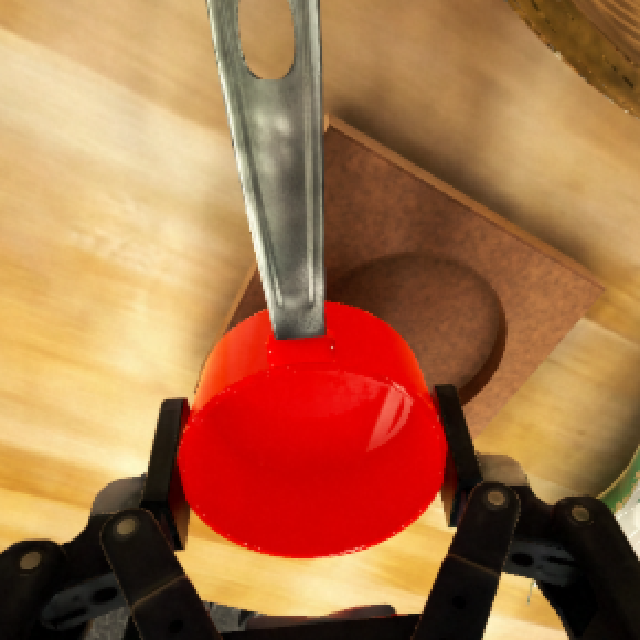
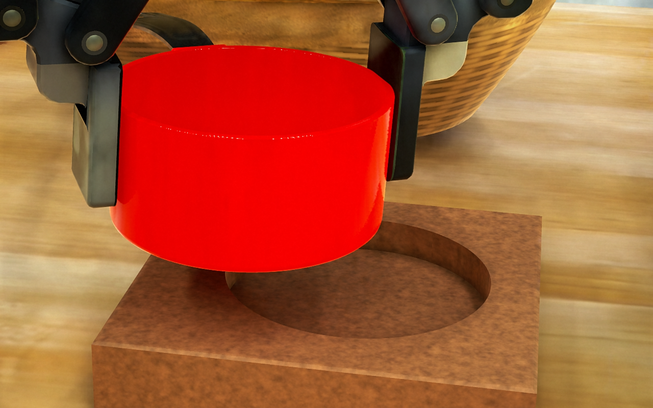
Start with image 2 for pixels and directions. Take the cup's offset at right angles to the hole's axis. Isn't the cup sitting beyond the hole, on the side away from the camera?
No
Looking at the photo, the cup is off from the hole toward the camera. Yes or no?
Yes
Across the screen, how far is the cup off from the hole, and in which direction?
30.3 mm to the left
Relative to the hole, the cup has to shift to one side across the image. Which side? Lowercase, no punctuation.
right
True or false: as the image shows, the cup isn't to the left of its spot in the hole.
False
